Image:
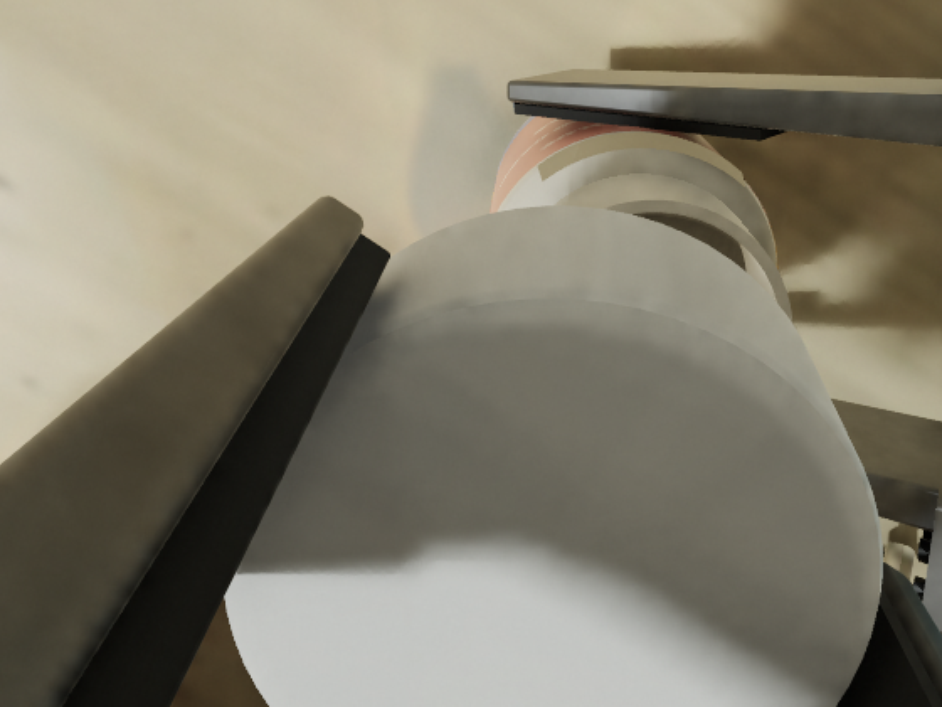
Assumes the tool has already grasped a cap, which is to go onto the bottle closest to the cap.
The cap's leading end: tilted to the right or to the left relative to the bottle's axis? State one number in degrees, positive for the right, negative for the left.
5
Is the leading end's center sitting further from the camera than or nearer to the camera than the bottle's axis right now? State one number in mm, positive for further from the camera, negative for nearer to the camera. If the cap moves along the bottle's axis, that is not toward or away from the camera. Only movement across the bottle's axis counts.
-14.1
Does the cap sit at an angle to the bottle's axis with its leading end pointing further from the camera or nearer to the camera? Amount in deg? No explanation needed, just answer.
3 degrees nearer
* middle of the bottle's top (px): (650, 341)
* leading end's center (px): (561, 459)
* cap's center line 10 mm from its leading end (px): (558, 523)
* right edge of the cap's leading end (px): (826, 412)
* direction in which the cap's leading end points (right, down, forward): [-0.02, -0.32, 0.95]
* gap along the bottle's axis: 55.5 mm
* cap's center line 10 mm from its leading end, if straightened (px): (566, 517)
